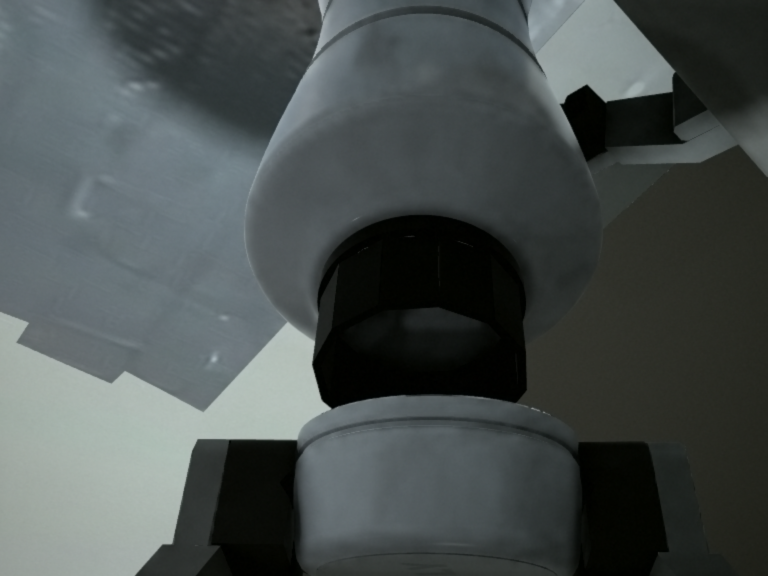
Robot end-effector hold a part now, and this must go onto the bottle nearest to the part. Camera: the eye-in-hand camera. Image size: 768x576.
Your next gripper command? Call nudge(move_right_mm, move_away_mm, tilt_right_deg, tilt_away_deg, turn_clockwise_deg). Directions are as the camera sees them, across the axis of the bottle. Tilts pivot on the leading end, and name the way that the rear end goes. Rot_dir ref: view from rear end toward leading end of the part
nudge(-2.6, 2.7, 0, -19, 0)
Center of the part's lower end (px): (436, 443)
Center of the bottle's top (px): (420, 377)
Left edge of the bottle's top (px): (312, 376)
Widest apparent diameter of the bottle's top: 212 px
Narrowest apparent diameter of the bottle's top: 139 px
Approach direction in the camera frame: [0.04, -0.69, 0.73]
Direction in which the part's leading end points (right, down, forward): [0.03, -0.88, 0.47]
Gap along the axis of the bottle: 1.5 cm
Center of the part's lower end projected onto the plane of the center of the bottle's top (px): (436, 365)
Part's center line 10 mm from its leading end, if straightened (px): (437, 502)
